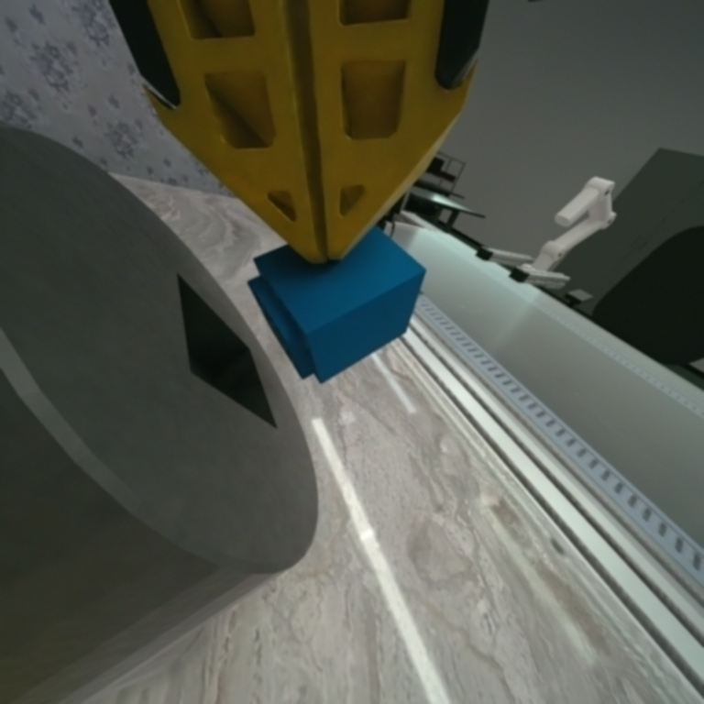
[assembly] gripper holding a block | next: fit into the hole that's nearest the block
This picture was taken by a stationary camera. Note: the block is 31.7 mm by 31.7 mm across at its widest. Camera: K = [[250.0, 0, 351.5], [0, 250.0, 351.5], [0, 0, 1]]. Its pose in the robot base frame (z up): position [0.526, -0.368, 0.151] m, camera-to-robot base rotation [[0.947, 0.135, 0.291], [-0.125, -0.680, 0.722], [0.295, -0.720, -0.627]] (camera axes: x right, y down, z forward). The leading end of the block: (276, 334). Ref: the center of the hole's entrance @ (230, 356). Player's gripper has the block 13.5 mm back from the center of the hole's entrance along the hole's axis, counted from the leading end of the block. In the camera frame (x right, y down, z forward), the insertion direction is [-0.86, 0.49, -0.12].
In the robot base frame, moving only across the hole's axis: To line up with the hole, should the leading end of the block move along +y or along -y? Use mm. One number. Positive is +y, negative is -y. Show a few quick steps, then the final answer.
Move down in the image ≈ -0.7 mm, along [0.61, -0.50, -0.61]
Move farther from the camera ≈ -5.0 mm, along [0.07, 0.81, -0.58]
y: -0.7 × -0.5 + -5.0 × 0.81 = -3.7 mm
Answer: -3.7
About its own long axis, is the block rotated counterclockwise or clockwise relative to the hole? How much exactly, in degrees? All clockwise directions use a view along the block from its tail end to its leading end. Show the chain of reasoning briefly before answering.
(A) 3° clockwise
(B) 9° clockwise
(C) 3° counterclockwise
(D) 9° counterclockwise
Across its leading end, its midline runs from (258, 306) to (296, 366)
Matched to the hole, that would run from (261, 311) to (294, 362)
So it's rolled about 9° counterclockwise
Answer: D
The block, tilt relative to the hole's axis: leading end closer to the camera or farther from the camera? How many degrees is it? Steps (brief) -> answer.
Leading end at (276, 334)
30 mm back along its center line: (356, 293)
If it were straight, that would be at (359, 289)
The difference has a component of 3.4 px farther from the camera
At about 0.76 px/mm, that's 3.4 / 0.76 = 4.5 mm
Its tail end leans asin(4.5 / 30) = 9° that way, so its leading end points closer to the camera
Answer: 9° closer
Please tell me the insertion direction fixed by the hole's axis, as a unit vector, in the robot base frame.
[-0.79, -0.31, -0.53]
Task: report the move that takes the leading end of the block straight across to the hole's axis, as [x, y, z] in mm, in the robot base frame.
[-0.8, -3.7, 3.3]
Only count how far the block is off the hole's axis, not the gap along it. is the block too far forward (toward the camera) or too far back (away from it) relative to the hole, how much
too far back, 5.0 mm
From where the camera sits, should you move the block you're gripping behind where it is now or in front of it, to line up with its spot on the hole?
In front
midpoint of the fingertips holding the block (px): (327, 259)
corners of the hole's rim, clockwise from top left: (176, 272), (249, 348), (277, 429), (190, 372)
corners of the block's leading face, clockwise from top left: (243, 276), (284, 342), (304, 383), (270, 329)
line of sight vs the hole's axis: 74°
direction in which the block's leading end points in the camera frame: [-0.83, 0.49, -0.27]
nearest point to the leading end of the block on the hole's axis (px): (273, 333)
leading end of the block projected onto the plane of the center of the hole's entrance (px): (236, 355)
